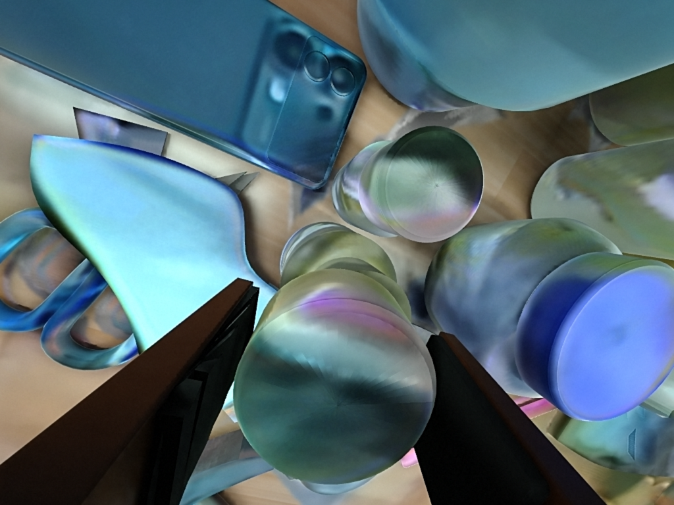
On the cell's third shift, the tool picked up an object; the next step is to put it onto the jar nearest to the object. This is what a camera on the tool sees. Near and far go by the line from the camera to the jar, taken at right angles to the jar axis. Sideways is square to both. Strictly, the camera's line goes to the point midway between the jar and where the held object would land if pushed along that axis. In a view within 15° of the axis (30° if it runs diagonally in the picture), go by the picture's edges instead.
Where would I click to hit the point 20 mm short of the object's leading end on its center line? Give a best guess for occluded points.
(335, 395)

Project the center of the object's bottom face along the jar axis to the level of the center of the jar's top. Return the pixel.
(328, 332)

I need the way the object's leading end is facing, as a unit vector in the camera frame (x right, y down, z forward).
[-0.05, -0.21, 0.98]

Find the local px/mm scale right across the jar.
2.9

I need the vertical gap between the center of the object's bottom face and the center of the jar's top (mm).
7 mm

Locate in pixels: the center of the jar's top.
(360, 323)

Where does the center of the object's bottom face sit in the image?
(332, 344)

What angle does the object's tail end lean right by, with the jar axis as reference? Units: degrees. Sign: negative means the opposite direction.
-8

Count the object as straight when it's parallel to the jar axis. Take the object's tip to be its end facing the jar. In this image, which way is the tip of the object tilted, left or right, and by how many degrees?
Right, 8 degrees

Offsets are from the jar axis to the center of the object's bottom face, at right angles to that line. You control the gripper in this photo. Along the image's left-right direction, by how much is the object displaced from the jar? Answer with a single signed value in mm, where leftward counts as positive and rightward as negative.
+11 mm

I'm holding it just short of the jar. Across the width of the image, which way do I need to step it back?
To the right.
